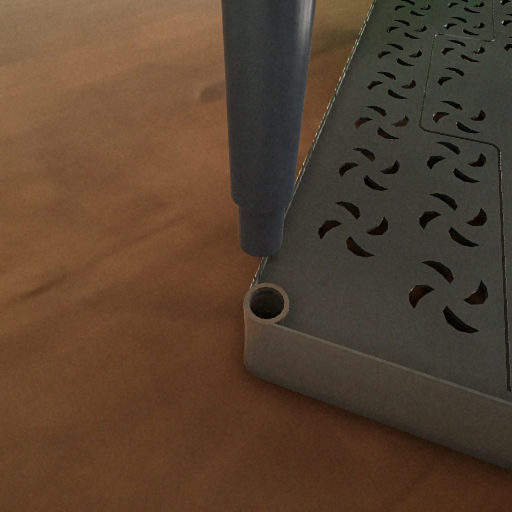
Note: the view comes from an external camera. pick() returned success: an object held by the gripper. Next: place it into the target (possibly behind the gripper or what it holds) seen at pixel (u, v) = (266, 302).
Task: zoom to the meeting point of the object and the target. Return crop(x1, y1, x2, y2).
crop(130, 100, 400, 370)
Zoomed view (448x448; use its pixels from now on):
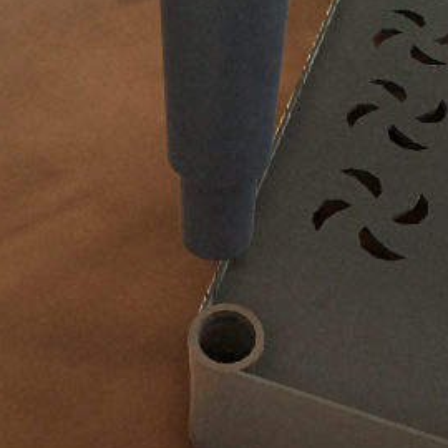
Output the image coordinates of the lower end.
(216, 234)
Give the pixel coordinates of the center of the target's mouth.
(226, 336)
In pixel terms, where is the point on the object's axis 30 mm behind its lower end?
(221, 82)
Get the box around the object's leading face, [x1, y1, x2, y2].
[180, 209, 251, 260]
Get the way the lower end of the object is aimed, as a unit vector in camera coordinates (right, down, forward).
[-0.01, 0.66, 0.75]
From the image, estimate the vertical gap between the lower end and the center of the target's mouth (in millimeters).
32 mm
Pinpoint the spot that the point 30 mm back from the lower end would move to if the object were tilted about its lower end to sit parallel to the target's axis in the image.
(218, 97)
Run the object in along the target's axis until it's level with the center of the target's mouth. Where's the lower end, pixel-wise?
(214, 323)
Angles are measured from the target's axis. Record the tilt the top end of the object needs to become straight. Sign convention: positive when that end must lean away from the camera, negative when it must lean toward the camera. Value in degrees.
-6°
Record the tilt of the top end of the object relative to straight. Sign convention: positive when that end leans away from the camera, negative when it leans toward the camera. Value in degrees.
6°
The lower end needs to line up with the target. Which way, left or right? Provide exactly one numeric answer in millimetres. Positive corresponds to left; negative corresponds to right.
-3
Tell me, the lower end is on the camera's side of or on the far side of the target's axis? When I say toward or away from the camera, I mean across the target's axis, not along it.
Far side
